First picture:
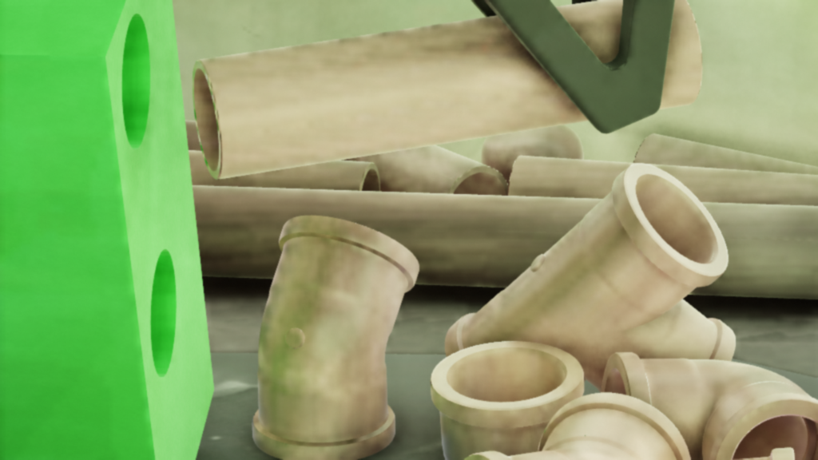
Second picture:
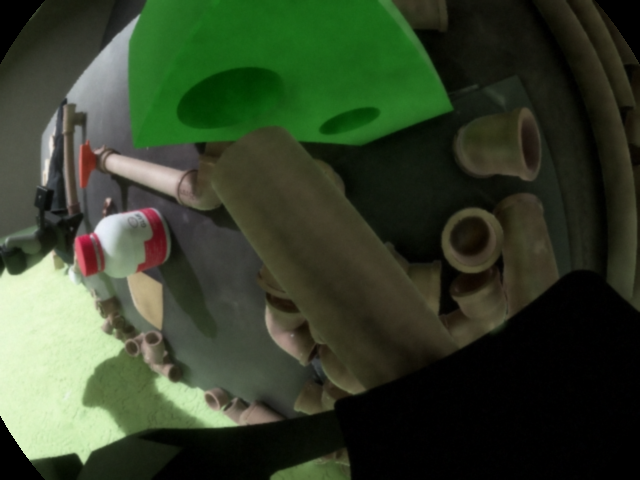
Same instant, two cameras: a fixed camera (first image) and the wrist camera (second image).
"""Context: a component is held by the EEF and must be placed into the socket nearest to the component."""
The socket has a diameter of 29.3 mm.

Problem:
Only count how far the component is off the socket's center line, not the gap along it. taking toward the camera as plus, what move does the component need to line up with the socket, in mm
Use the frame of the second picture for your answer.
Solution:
+8.0 mm

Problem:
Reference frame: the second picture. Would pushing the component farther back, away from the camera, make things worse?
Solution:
Yes

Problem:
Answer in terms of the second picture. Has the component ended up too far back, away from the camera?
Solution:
Yes

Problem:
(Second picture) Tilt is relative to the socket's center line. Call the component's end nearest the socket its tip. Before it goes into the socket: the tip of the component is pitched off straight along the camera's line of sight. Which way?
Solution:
Away from the lens

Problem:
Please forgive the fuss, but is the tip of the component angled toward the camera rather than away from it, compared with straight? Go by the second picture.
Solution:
No

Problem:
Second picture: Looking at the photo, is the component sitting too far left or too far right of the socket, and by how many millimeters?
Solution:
Too far right, 1.0 mm

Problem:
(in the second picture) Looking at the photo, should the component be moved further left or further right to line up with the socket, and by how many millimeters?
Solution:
Further left, 1.0 mm

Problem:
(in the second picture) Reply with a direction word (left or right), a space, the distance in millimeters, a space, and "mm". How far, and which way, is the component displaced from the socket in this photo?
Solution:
right 1.0 mm

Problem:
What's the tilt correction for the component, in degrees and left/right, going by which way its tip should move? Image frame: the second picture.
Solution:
17° right

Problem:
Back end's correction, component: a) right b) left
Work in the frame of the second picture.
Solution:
b

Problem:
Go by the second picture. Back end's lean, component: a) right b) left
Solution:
a
